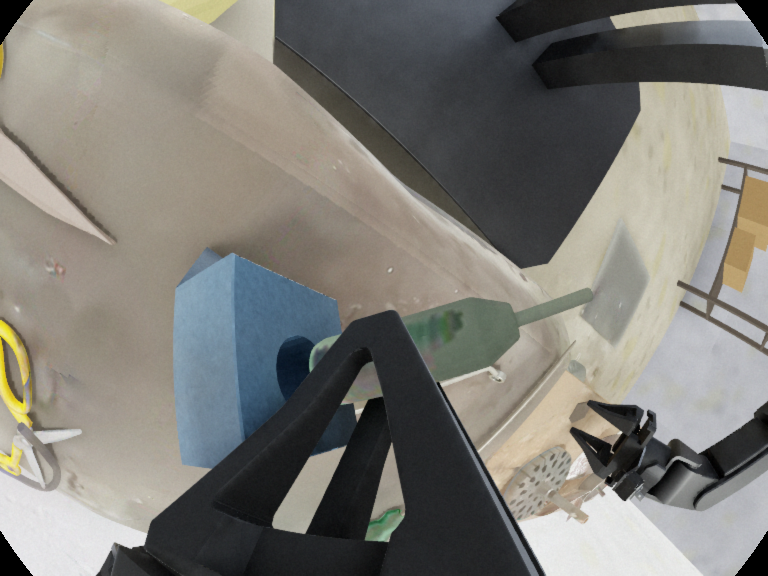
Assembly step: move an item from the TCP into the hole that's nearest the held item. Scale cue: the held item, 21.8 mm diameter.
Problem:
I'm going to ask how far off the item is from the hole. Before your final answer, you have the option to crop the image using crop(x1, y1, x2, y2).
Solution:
crop(150, 160, 550, 560)
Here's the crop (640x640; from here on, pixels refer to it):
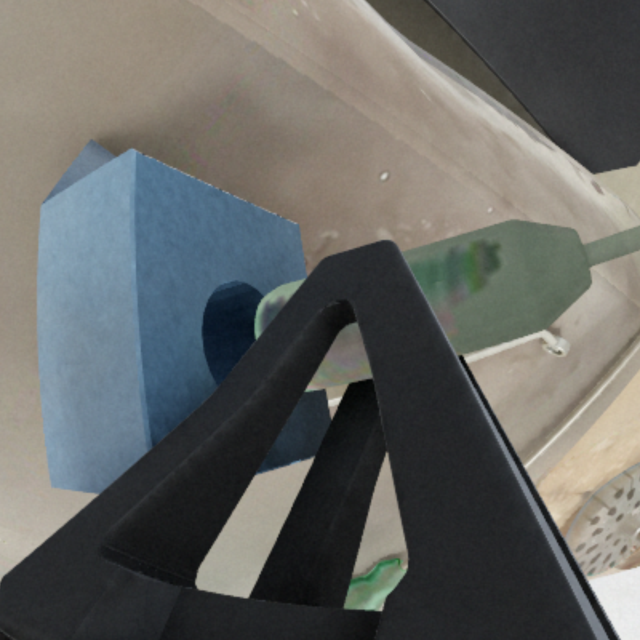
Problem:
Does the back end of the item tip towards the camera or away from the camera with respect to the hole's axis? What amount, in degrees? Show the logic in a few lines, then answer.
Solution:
If it were straight, the item would be seen about 57° from end-on
It's seen about 58° from end-on
Its back end leans 58 - 57 = 1° away from the camera, so its leading end points towards the camera
=> 1 degree away
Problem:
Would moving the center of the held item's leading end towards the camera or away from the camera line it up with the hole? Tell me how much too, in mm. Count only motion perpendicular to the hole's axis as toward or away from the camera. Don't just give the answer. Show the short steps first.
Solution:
Leading end at (283, 341), hole at (248, 345)
Gap along the axis ≈ 1.7 mm
Pushed straight in, it lands at (276, 342)
Its miss has a component of 27.5 px away from the camera
Scale that way ≈ 2.96 px/mm
Offset = 27.5 / 2.96 = 9.3 mm
=> 9.3 mm towards
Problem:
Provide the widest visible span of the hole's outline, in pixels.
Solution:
135
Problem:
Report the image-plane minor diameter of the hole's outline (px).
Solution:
81
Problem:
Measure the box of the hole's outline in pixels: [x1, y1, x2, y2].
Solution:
[201, 280, 287, 412]
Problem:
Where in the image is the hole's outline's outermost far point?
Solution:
(284, 337)
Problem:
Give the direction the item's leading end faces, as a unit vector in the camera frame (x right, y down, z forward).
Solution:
[-0.90, 0.31, 0.30]
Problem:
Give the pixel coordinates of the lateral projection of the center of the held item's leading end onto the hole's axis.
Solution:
(255, 344)
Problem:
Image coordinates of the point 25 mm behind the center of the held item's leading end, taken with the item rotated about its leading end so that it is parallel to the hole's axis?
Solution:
(397, 313)
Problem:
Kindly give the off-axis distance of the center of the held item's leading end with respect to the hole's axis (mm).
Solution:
9.3
